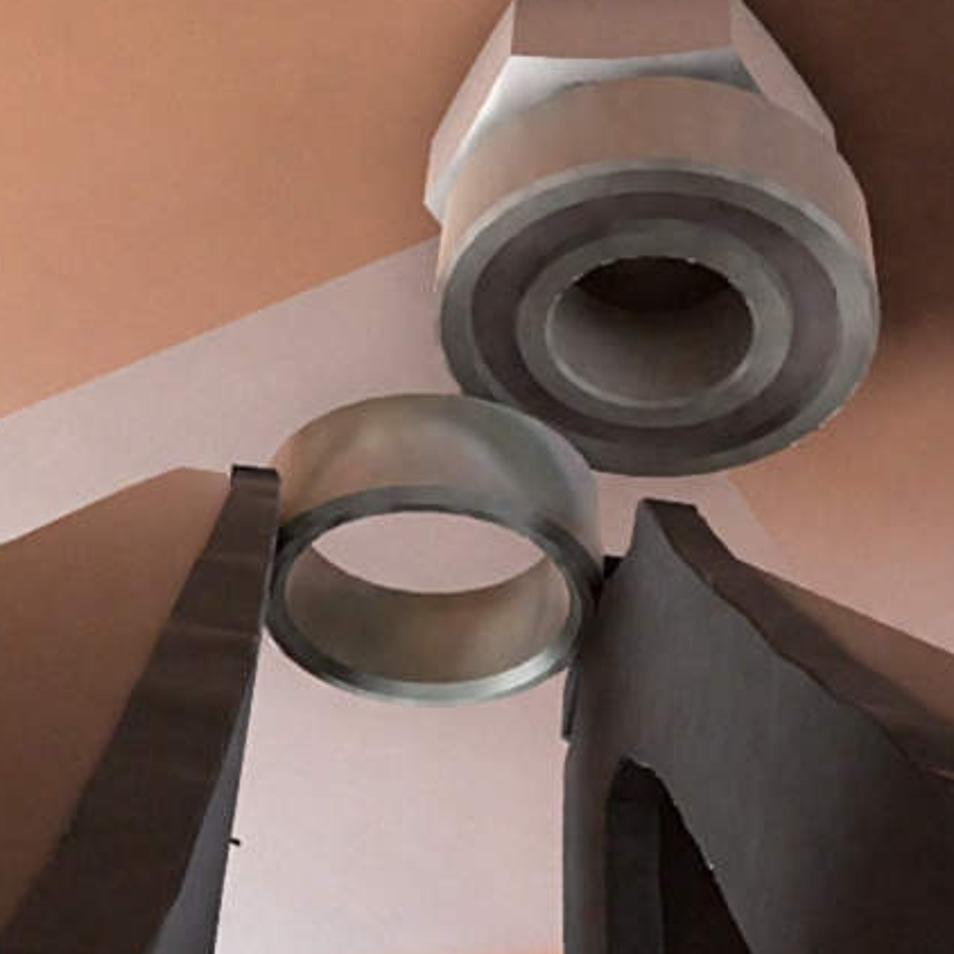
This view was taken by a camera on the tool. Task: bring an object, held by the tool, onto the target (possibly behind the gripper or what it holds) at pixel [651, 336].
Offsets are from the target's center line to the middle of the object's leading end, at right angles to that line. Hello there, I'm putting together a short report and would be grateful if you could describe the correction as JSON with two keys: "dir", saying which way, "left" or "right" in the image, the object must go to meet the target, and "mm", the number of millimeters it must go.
{"dir": "right", "mm": 10}
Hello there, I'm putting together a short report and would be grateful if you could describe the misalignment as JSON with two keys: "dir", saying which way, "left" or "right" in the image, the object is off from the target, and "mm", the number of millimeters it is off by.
{"dir": "left", "mm": 10}
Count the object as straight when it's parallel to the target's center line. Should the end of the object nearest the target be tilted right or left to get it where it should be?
right
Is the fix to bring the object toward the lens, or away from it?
Toward the lens, 10 mm.
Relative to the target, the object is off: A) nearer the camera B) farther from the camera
B
